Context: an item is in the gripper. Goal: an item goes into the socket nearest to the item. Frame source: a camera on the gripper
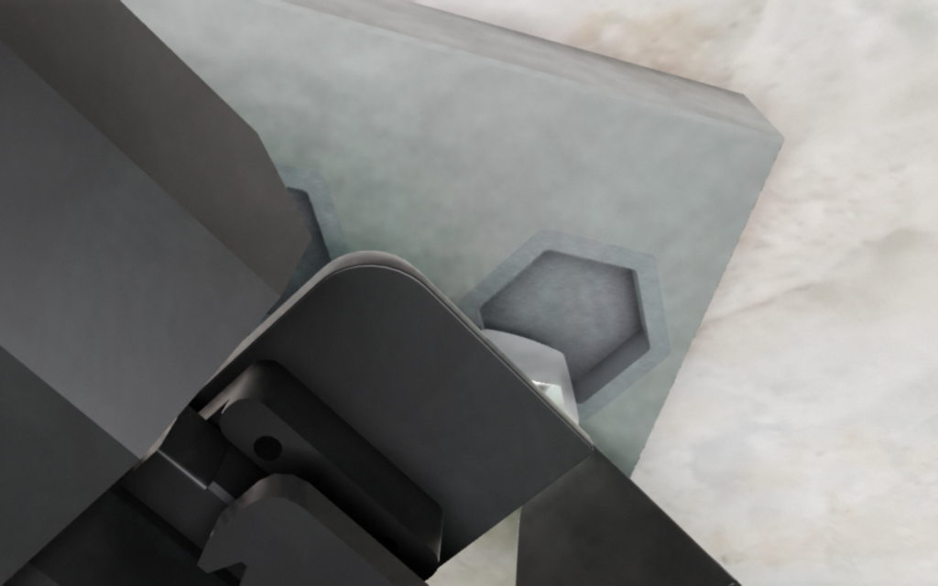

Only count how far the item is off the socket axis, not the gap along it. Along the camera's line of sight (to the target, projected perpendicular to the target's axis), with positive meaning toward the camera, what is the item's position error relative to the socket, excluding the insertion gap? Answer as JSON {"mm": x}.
{"mm": -8}

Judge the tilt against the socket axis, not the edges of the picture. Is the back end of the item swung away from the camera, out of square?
No

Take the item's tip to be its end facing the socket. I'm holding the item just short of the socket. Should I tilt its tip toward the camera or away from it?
Toward the camera.

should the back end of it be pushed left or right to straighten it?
right

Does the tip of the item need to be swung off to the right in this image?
No.

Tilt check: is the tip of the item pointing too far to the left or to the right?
right

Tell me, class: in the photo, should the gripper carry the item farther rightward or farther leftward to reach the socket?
It should carry it farther rightward.

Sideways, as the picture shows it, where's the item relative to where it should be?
Too far left
